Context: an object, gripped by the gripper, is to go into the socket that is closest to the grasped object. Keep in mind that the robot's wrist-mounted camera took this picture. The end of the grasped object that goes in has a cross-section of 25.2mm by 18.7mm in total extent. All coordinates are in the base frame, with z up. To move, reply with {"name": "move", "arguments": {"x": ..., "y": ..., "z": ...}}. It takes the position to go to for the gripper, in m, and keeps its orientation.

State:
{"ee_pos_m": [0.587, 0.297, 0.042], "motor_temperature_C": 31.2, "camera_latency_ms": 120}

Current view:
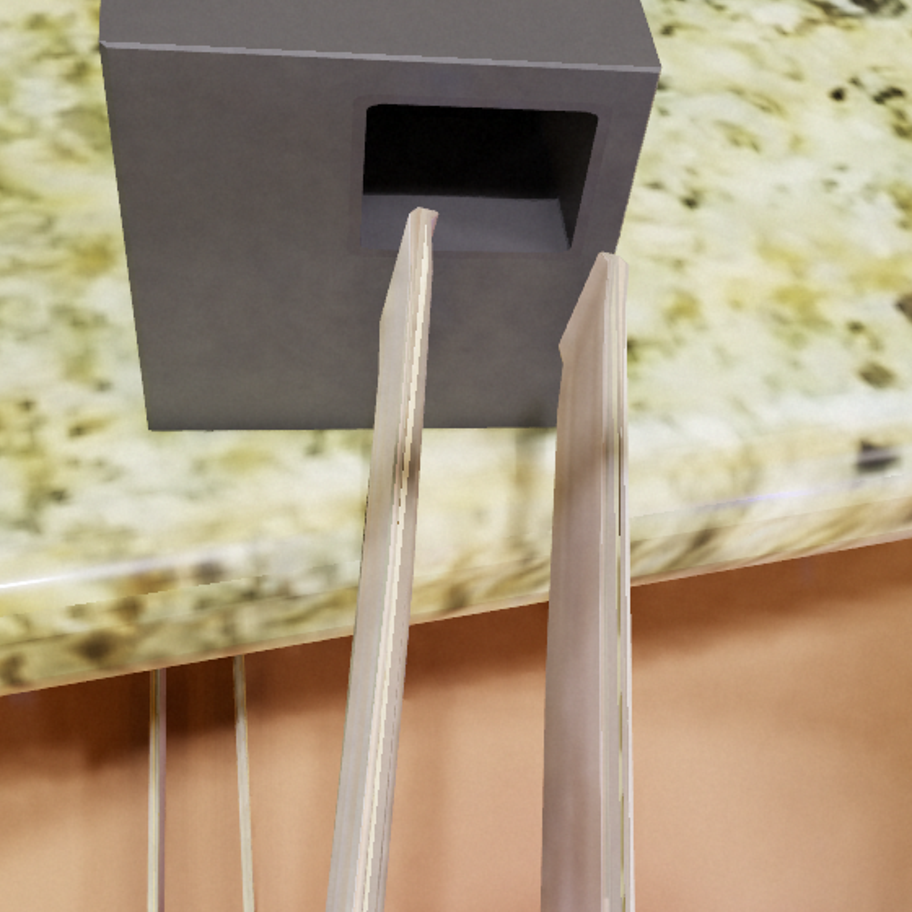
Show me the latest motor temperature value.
31.2 C
